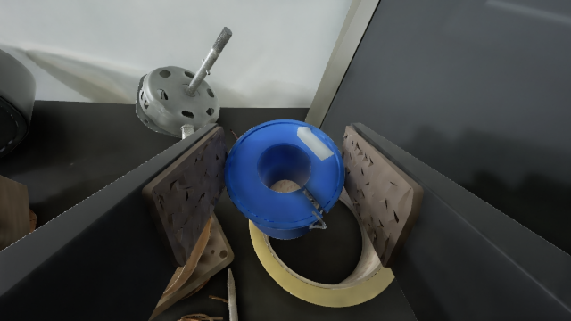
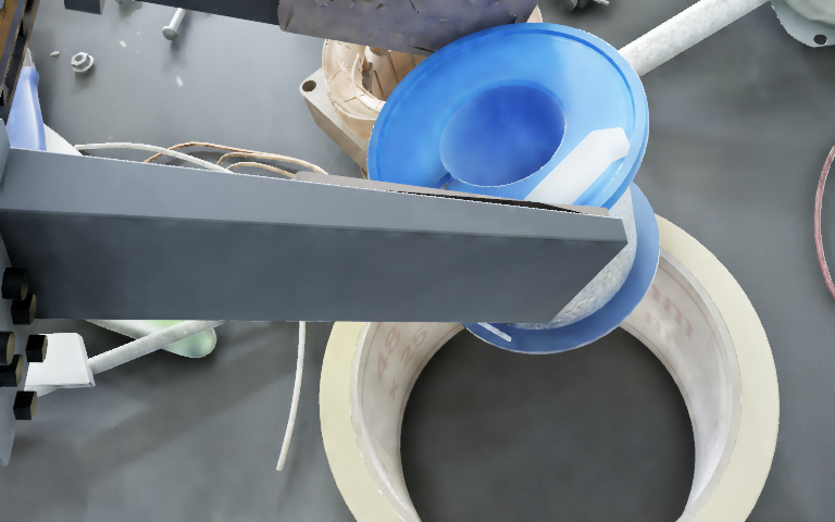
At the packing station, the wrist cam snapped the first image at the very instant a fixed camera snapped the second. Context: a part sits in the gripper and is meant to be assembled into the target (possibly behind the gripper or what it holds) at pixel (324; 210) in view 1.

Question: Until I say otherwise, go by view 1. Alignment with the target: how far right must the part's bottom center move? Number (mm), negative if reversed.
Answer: 25.8
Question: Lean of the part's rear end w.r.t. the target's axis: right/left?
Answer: right
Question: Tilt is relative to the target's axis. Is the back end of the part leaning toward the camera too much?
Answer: Yes
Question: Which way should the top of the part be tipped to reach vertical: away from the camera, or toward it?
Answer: away
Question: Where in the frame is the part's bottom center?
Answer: (285, 196)
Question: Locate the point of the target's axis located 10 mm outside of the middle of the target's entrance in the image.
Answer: (327, 204)
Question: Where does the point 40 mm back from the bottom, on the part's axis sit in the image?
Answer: (284, 170)
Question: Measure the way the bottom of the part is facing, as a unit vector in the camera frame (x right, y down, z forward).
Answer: [0.01, 0.47, 0.88]
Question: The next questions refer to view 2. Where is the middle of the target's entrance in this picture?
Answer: (535, 371)
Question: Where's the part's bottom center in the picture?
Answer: (543, 250)
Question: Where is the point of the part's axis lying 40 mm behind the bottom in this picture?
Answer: (504, 144)
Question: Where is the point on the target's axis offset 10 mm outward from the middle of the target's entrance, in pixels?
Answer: (533, 354)
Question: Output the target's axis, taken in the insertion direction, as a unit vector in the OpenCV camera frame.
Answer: [0.18, 0.49, 0.85]
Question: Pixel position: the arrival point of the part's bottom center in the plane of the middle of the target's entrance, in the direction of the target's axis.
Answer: (544, 267)
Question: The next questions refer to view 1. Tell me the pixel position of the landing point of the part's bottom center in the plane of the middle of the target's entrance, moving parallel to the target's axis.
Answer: (285, 201)
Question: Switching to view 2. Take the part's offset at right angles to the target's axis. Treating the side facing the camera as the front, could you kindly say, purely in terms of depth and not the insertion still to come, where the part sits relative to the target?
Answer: Behind it
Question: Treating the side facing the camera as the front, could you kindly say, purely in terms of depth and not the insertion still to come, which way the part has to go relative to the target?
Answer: Toward the front
